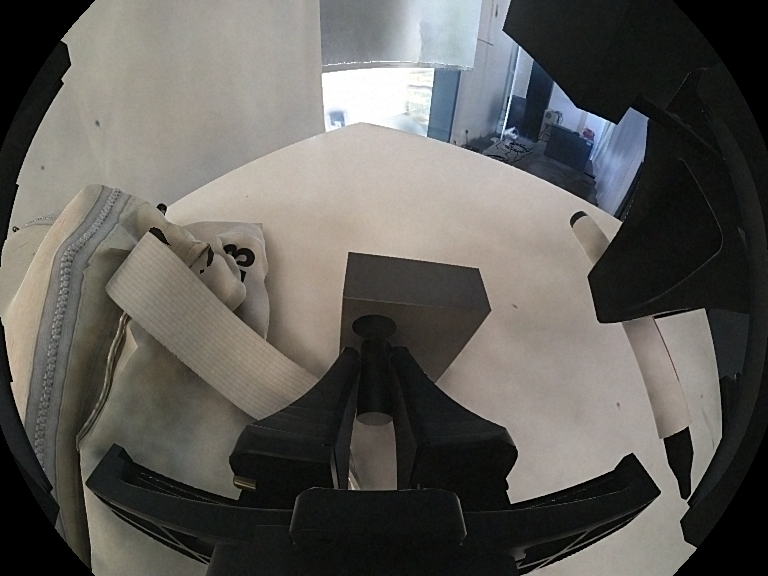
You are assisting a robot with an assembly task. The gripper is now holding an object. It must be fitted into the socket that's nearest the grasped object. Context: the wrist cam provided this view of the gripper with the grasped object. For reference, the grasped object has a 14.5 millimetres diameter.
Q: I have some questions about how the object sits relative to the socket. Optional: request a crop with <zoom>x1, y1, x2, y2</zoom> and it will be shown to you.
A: <zoom>290, 280, 470, 460</zoom>
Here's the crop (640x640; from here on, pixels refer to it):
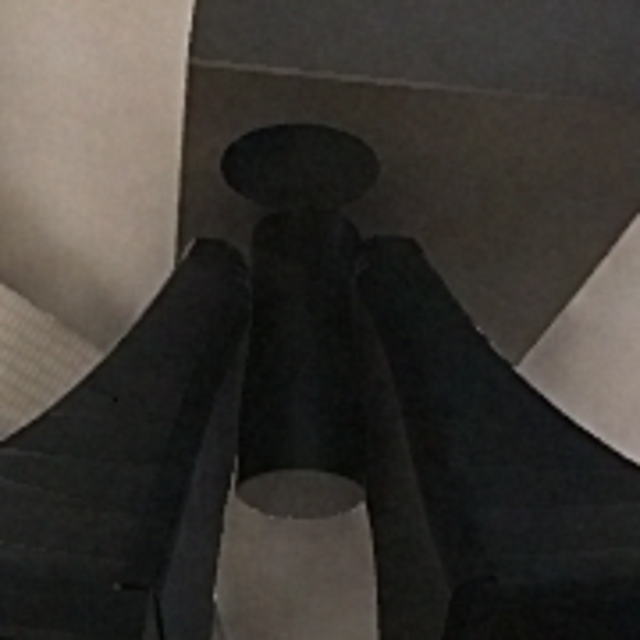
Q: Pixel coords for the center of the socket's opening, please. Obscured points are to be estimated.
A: [300, 170]
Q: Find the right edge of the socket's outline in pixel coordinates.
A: [379, 171]
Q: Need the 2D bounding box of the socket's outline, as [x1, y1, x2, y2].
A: [220, 123, 379, 211]
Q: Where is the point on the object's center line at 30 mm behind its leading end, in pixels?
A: [301, 451]
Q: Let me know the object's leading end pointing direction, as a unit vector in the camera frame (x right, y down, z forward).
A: [0.00, -0.64, 0.77]
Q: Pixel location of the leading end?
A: [305, 241]
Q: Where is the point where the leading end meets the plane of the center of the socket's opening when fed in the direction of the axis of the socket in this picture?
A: [306, 218]
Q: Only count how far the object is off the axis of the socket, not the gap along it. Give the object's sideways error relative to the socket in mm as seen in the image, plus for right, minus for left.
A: +0.9 mm
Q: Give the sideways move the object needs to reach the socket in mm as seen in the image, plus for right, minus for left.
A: -0.9 mm
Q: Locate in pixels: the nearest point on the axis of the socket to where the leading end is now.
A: [299, 194]
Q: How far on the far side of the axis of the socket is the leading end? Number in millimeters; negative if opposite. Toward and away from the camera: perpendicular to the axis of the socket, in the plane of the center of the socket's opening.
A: 11.3
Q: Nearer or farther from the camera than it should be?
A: farther
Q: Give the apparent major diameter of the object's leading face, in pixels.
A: 113 px
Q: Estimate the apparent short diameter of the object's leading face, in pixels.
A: 69 px
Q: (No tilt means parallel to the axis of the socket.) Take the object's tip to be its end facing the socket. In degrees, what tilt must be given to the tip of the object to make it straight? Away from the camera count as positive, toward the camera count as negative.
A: -9°
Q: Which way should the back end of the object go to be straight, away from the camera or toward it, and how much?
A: Away from the camera, 9 degrees.
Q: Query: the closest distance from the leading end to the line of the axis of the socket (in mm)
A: 11.4 mm
